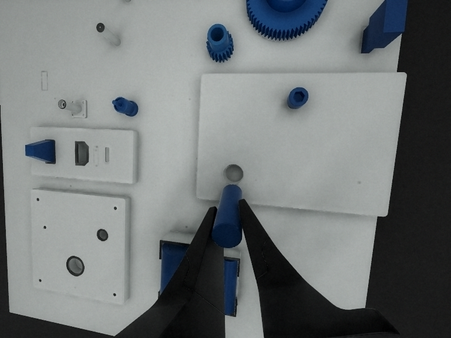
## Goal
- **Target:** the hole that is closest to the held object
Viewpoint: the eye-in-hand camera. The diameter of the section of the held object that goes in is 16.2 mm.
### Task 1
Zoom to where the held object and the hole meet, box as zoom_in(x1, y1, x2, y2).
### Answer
zoom_in(180, 140, 300, 260)
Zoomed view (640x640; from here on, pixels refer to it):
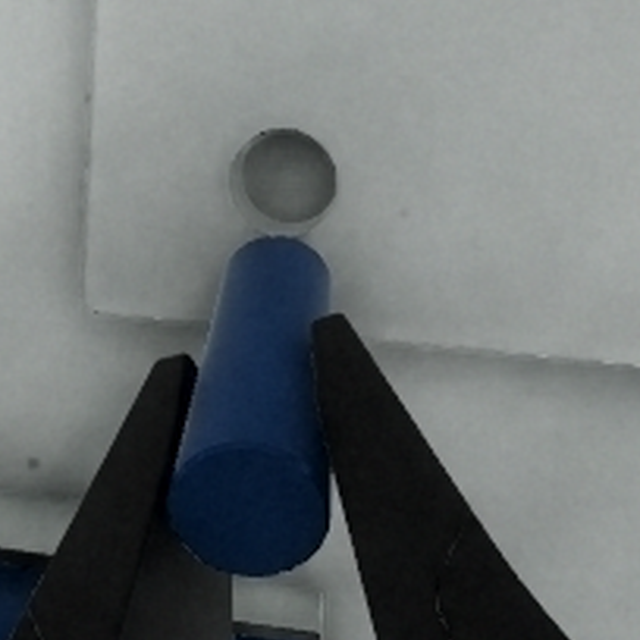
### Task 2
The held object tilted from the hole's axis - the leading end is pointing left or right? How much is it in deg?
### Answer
Left, 3°
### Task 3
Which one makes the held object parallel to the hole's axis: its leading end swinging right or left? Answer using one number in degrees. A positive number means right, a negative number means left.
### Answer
3
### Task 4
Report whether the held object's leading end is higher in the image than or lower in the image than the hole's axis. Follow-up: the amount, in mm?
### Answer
Lower, 14.3 mm
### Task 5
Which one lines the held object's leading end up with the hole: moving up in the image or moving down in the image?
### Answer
Up
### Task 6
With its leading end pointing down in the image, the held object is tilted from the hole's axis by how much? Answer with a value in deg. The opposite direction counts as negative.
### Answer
-14
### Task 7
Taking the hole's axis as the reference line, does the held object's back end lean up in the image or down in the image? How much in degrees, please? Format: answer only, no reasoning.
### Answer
Down, 14°
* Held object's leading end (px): (277, 284)
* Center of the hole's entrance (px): (282, 182)
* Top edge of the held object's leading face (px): (276, 233)
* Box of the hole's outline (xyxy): [230, 129, 336, 235]
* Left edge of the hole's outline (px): (229, 181)
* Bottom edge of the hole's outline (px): (282, 236)
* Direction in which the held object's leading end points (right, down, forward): [0.10, -0.31, 0.94]
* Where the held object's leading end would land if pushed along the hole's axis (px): (283, 272)
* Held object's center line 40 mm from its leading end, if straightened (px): (236, 362)
